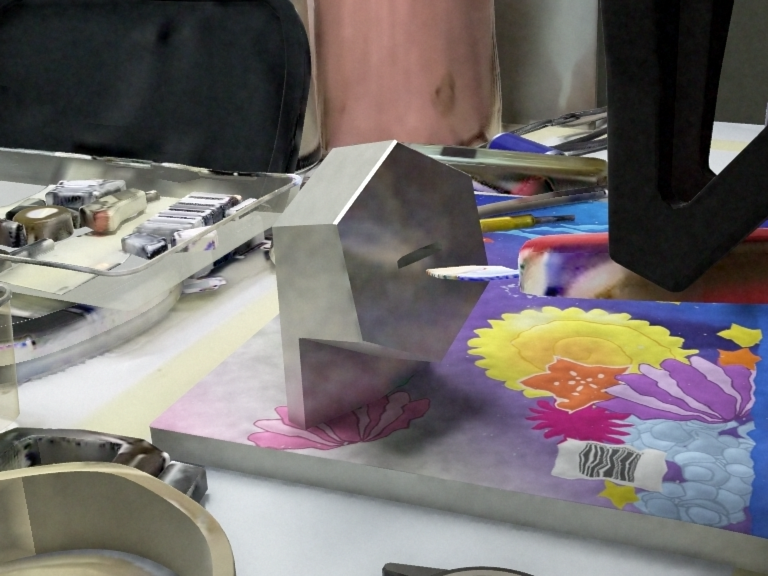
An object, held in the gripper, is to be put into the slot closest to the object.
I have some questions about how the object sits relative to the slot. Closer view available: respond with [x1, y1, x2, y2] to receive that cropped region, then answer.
[340, 100, 650, 410]
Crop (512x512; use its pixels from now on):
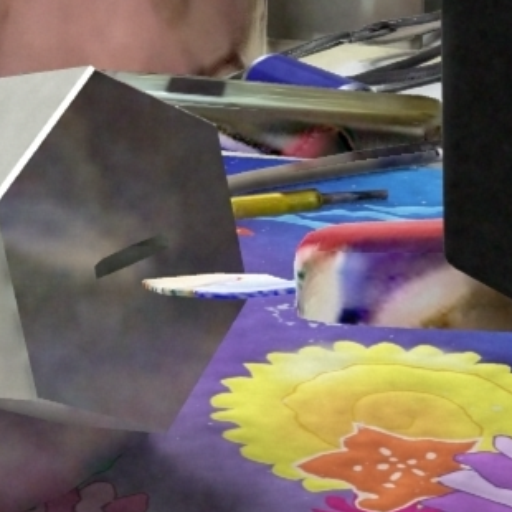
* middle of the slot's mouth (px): [132, 254]
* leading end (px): [143, 283]
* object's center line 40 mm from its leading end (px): [392, 282]
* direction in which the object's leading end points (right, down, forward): [-0.75, -0.01, 0.66]
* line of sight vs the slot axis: 46°
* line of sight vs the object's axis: 51°
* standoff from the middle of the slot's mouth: 0.001 m
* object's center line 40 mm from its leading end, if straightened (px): [378, 284]
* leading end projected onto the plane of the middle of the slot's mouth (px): [137, 283]
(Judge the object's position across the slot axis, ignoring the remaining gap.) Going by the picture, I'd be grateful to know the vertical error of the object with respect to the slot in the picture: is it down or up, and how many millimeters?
Down, 4 mm
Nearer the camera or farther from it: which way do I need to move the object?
Nearer the camera.
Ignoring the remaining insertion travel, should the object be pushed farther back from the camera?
No.
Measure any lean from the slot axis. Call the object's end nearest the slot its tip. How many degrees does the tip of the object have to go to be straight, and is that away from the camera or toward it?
4°, away from the camera
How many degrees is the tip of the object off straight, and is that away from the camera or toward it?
4°, toward the camera
